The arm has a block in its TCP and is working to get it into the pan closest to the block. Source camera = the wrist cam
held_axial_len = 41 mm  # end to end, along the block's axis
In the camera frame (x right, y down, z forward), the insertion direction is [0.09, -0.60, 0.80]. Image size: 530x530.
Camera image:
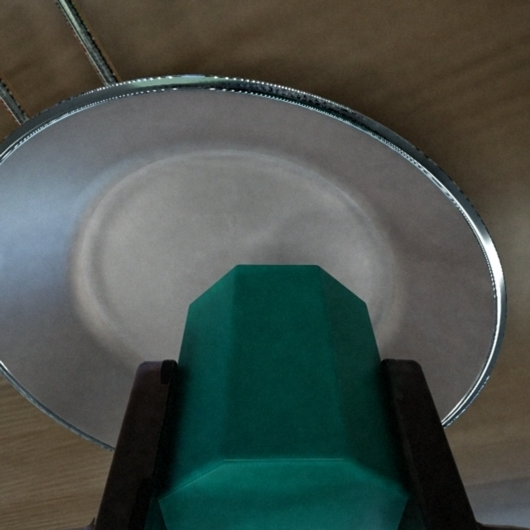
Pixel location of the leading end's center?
(277, 326)

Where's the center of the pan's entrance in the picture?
(224, 351)

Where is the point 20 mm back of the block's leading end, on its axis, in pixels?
(279, 404)

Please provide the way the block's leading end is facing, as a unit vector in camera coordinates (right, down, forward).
[0.00, -0.62, 0.79]

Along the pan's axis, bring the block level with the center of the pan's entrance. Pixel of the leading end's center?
(278, 307)

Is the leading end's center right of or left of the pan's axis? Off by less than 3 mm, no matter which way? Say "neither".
Right

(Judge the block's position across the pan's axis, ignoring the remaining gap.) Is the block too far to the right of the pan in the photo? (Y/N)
Y

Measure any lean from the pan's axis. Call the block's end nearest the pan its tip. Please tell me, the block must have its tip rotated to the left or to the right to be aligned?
To the right.

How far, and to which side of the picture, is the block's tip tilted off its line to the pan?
5.1° to the left

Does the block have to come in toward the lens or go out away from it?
out

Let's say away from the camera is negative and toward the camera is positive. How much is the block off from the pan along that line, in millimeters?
+18.4 mm
